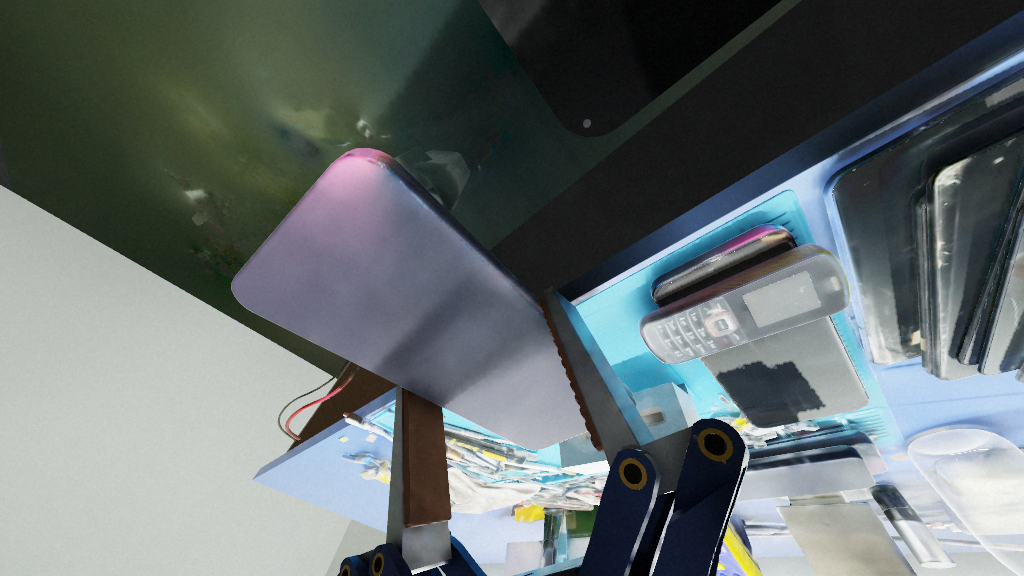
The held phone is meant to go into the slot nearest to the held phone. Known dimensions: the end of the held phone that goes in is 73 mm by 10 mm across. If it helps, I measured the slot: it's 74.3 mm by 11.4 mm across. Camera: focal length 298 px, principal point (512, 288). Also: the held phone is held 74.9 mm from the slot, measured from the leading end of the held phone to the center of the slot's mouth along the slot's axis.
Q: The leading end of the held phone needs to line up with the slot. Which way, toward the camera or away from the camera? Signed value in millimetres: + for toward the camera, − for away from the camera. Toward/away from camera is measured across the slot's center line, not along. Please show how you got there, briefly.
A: Leading end at (582, 425), slot at (616, 424)
Gap along the axis ≈ 74.9 mm
Pushed straight in, it lands at (639, 448)
Its miss has a component of 28.6 px toward the camera
Scale that way ≈ 1.33 px/mm
Offset = 28.6 / 1.33 = 21.5 mm
So: -21.5
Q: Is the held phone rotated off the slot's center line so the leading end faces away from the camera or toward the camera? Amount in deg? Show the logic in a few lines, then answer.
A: If it were straight, the held phone would be seen about 34° from end-on
It's seen about 33° from end-on
Its rear end leans 34 - 33 = 1° toward the camera, so its leading end points away from the camera
So: away, 1°
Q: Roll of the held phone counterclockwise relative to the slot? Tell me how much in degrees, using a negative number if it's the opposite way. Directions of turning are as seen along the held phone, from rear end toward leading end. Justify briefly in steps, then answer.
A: Across its leading end, its midline runs from (539, 443) to (631, 405)
Matched to the slot, that would run from (538, 434) to (634, 414)
So it's rolled about 9° counterclockwise
So: 9
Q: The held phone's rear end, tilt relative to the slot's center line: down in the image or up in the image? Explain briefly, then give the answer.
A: Leading end at (582, 425)
50 mm back along its center line: (532, 391)
If it were straight, that would be at (526, 403)
The difference has a component of 13.1 px up in the image
At about 2.11 px/mm, that's 13.1 / 2.11 = 6.2 mm
Its rear end leans asin(6.2 / 50) = 7° that way, so its leading end points down in the image
So: up
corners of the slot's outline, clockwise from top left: (576, 426), (660, 405), (665, 421), (578, 441)
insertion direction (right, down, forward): [0.69, 0.48, 0.55]
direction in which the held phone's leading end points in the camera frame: [0.62, 0.58, 0.52]
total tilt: 7°
